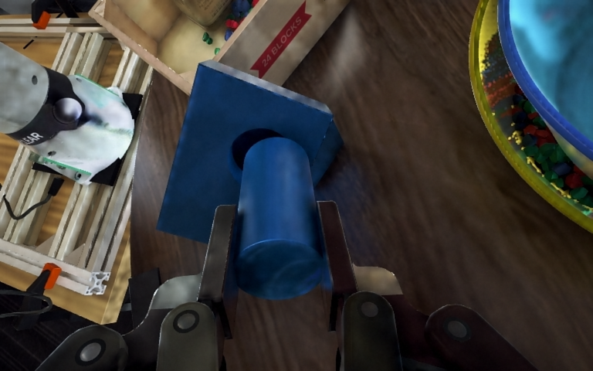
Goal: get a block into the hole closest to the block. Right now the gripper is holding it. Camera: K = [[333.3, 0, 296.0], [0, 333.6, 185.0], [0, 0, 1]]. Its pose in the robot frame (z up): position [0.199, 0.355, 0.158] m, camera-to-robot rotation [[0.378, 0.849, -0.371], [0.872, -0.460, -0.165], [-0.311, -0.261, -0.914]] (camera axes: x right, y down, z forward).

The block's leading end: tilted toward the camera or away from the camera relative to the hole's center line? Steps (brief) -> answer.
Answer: If it were straight, the block would be seen about 20° from end-on
It's seen about 34° from end-on
Its rear end leans 34 - 20 = 14° away from the camera, so its leading end points toward the camera
Answer: Toward

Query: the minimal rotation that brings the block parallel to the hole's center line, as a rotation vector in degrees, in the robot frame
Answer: [-4, -12, 5]

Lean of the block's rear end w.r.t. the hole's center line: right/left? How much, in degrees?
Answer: Right, 2°

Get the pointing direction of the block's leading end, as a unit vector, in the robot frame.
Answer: [-0.83, 0.10, -0.55]

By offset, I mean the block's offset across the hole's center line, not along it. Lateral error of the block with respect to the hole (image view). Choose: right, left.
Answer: Right

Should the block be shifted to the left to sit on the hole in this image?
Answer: Yes

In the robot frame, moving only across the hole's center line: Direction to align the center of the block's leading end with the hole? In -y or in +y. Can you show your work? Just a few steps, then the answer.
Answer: Move right ≈ -7.0 mm, along [0.39, 0.83, -0.40]
Move away from the camera ≈ 0.0 mm, along [0.59, -0.56, -0.57]
y: -7.0 × 0.83 + 0.0 × -0.56 = -5.8 mm
Answer: -y

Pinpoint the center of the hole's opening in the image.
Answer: (261, 161)

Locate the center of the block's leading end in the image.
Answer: (276, 165)

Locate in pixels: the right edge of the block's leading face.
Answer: (308, 166)

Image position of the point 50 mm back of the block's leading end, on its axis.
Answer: (278, 248)

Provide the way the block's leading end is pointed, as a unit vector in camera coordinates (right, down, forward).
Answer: [-0.06, -0.61, 0.79]

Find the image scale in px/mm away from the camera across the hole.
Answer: 2.0

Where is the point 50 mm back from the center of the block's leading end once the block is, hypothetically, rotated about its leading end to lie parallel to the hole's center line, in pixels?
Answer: (276, 220)

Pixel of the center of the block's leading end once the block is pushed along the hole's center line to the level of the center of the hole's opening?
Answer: (276, 162)
